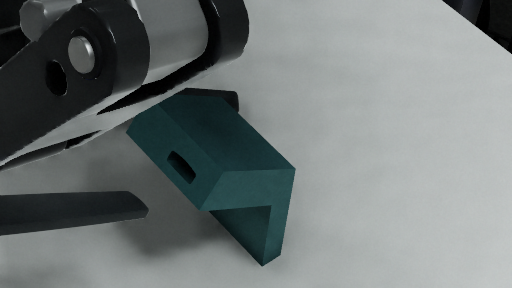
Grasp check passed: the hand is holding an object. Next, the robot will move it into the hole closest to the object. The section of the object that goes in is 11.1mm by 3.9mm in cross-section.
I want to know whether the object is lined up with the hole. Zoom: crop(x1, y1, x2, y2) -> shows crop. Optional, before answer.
crop(40, 98, 230, 288)
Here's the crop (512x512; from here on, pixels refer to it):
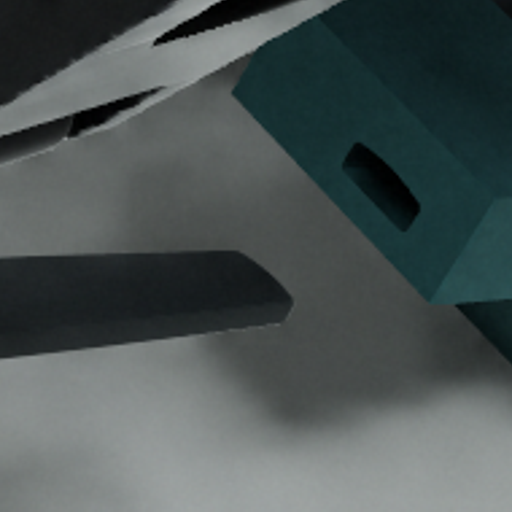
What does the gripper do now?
Twist the object 6.6° clockwise, as seen from its rear end. Move the object 9.9 mm toward the top of the picture and 1.0 mm to the far side. Then push it straight in.
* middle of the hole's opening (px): x=381, y=184
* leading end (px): x=268, y=285
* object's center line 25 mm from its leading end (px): x=89, y=297
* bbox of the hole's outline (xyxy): [343, 143, 418, 230]
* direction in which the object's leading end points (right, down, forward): [0.59, 0.00, 0.81]
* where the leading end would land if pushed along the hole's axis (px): x=393, y=275
